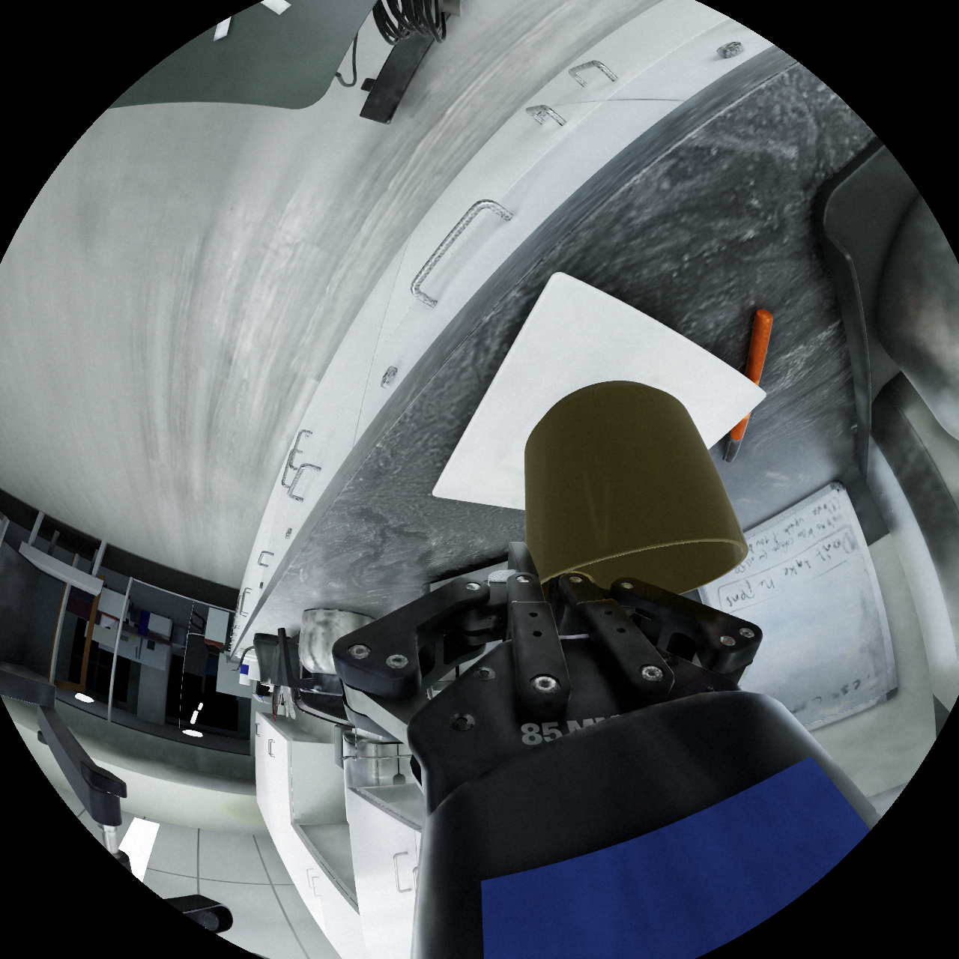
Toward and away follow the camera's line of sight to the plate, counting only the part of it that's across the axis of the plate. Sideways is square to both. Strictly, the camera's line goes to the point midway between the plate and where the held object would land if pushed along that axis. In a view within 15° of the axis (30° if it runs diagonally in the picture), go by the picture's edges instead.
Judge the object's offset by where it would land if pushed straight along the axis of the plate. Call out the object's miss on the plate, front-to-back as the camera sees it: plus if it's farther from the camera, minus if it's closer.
-26.8 mm

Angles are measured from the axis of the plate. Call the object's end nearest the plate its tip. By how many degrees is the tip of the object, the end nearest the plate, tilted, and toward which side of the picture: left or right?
3.4° to the right

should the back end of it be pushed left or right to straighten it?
right
